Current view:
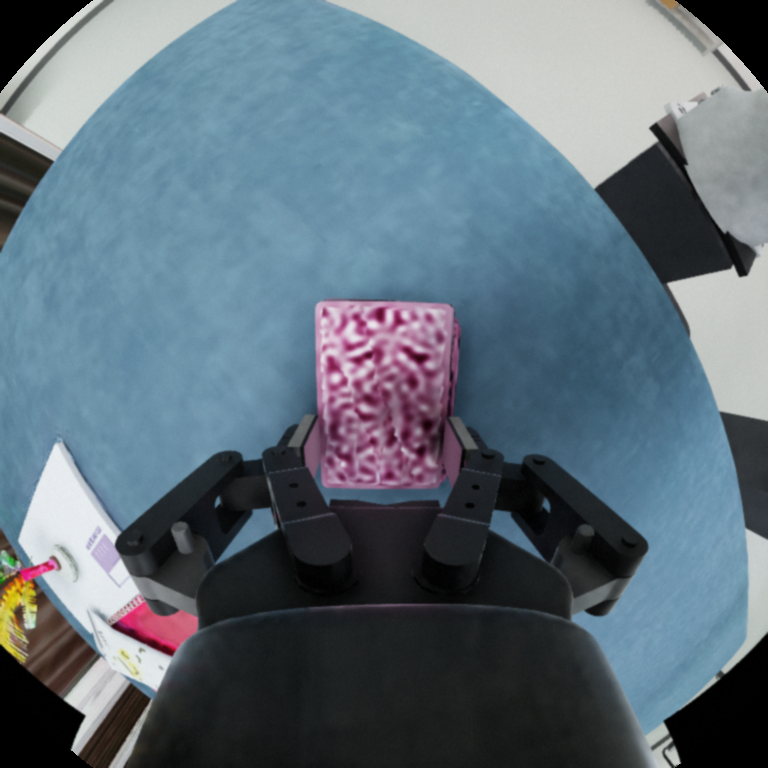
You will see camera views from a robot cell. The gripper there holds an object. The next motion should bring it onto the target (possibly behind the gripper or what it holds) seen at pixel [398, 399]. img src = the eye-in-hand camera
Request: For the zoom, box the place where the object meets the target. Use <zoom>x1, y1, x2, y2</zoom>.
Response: <zoom>210, 270, 500, 560</zoom>
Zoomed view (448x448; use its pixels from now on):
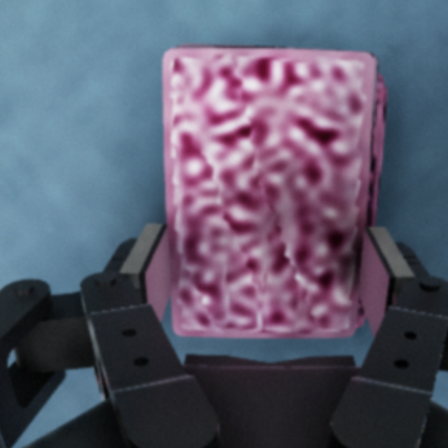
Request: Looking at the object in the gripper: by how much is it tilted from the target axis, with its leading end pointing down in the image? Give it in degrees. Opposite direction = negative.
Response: -9
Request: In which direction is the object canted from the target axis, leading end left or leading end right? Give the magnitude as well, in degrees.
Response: 1 degree left
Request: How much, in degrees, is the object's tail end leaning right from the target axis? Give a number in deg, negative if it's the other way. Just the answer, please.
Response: +1
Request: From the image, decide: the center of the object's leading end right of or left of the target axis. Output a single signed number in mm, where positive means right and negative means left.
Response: -7.2
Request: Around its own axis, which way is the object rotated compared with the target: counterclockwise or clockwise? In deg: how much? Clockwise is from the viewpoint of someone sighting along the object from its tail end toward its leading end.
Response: 1 degree counterclockwise
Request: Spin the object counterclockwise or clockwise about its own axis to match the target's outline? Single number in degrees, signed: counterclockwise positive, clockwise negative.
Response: -1
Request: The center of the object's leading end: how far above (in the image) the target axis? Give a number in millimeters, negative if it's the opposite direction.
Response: +2.9
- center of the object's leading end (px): (269, 198)
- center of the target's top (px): (290, 200)
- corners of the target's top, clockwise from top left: (209, 60), (385, 72), (364, 328), (197, 321)
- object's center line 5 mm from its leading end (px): (270, 203)
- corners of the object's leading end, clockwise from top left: (173, 43), (378, 52), (352, 328), (175, 323)
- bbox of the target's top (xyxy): [197, 60, 385, 328]
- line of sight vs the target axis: 8 degrees
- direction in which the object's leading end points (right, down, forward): [-0.02, -0.24, 0.97]
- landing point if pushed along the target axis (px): (269, 191)
